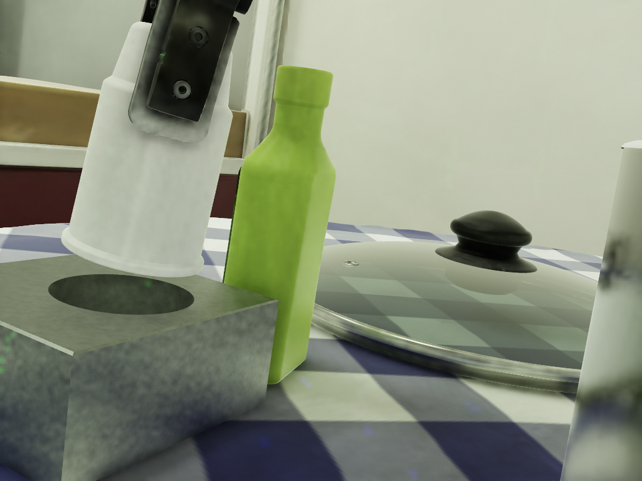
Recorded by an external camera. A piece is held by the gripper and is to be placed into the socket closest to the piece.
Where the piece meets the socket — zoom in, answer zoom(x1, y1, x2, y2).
zoom(0, 70, 280, 350)
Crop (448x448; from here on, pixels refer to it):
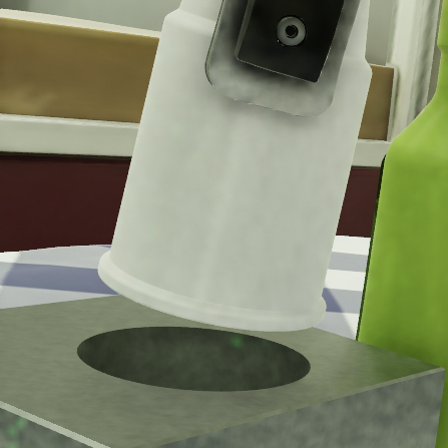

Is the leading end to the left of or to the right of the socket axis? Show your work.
Leading end at [213, 292], socket at [196, 356]
Gap along the axis ≈ 13.4 mm
Pushed straight in, it lands at [207, 357]
Its miss has a component of 10.3 px right
Scale that way ≈ 5.16 px/mm
Offset = 10.3 / 5.16 = 2.0 mm
Answer: right

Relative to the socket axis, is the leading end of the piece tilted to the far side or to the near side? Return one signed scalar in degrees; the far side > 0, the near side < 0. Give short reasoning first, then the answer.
Leading end at [213, 292]
30 mm back along its center line: [247, 146]
If it were straight, that would be at [229, 142]
The difference has a component of 0.7 px to the near side
At about 0.52 px/mm, that's 0.7 / 0.52 = 1.3 mm
Its back end leans asin(1.3 / 30) = 2° that way, so its leading end points to the far side
Answer: 2

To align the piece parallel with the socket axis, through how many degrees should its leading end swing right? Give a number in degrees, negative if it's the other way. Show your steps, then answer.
Leading end at [213, 292]
30 mm back along its center line: [247, 146]
If it were straight, that would be at [229, 142]
The difference has a component of 18.6 px right
At about 5.32 px/mm, that's 18.6 / 5.32 = 3.5 mm
Its back end leans asin(3.5 / 30) = 7° that way, so its leading end points left
Answer: 7
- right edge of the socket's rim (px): [310, 365]
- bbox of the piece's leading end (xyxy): [98, 257, 323, 332]
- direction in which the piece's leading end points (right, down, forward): [-0.27, 0.95, 0.19]
